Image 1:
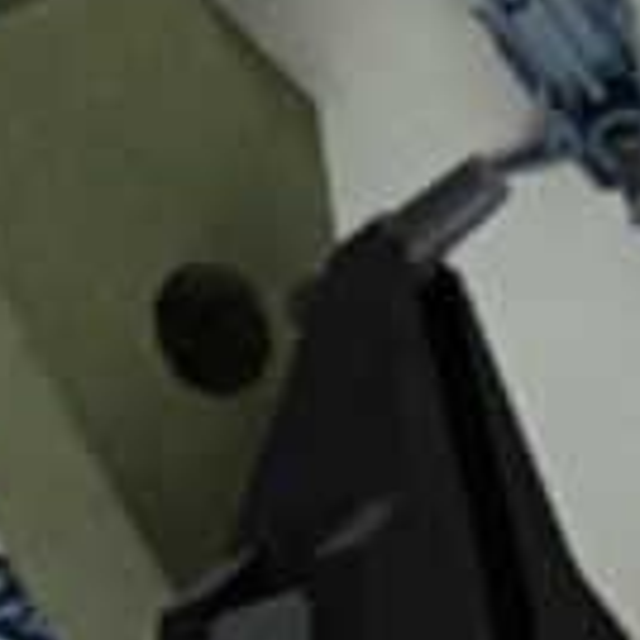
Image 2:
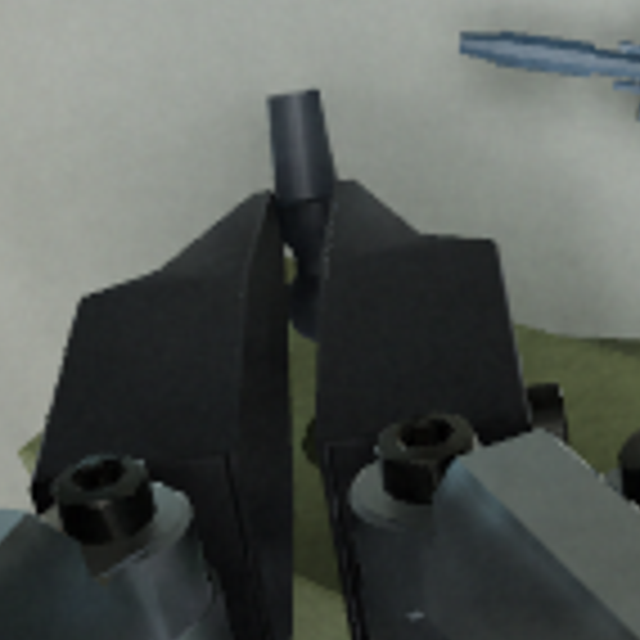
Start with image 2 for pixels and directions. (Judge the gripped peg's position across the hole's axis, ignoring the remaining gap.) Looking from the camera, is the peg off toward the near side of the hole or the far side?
Near side
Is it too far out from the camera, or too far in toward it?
Too far in toward the camera, 4.0 mm.
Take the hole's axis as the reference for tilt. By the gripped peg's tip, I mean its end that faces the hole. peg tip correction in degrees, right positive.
12
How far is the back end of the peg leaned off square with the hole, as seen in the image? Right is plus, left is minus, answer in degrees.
12°
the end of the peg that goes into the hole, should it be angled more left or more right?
right
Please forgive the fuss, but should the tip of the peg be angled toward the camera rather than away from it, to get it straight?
No
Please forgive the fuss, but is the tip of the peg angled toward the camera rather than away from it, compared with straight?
Yes
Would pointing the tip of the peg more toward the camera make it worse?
Yes
